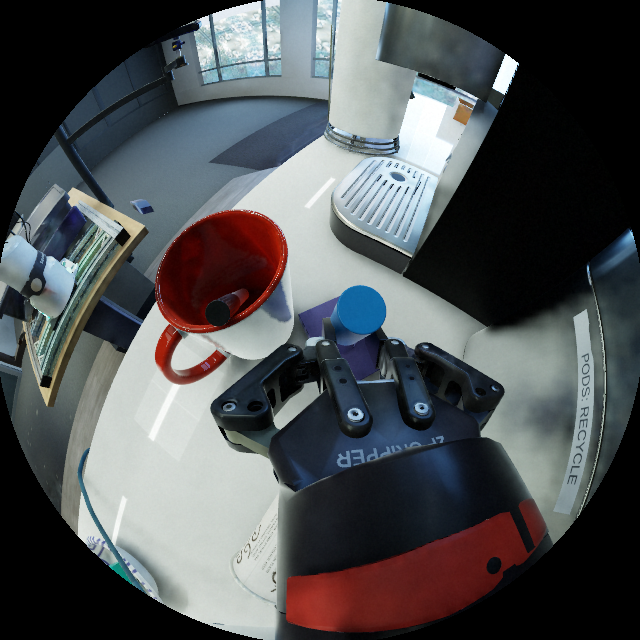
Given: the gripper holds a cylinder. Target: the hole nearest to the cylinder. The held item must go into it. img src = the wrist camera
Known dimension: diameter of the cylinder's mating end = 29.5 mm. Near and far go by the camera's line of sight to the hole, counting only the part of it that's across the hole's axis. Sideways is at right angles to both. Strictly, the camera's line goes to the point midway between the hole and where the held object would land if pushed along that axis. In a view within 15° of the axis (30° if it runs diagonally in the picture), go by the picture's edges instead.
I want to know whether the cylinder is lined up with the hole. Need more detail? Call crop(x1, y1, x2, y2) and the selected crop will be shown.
crop(290, 260, 400, 370)
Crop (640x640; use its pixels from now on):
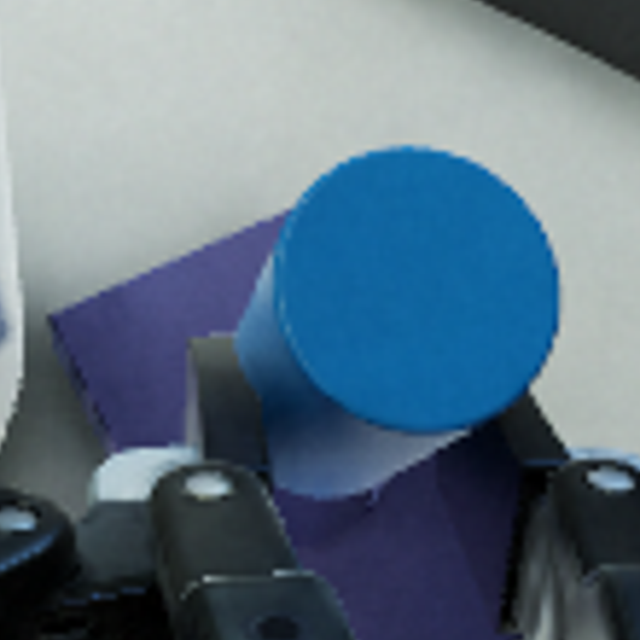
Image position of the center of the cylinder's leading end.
(322, 394)
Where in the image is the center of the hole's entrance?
(291, 452)
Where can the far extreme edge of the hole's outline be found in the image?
(329, 370)
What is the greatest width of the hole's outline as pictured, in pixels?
194
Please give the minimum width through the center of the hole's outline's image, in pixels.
184
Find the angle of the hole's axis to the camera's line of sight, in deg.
17
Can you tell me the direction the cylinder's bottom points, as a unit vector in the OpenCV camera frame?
[-0.05, 0.21, 0.98]
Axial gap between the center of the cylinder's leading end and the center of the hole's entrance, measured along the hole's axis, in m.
Can't tell exactly from this far: about 0.0070 to 0.0280 m. A closer look would settle it.
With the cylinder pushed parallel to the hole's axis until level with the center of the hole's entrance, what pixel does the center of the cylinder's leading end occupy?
(302, 439)
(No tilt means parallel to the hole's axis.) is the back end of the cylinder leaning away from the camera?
no
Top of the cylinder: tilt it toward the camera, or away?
Away
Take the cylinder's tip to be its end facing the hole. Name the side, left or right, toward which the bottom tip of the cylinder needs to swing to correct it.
right
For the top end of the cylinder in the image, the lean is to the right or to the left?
right
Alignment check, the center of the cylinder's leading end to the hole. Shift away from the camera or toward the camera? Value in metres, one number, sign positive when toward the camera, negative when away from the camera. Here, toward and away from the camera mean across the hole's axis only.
0.0028
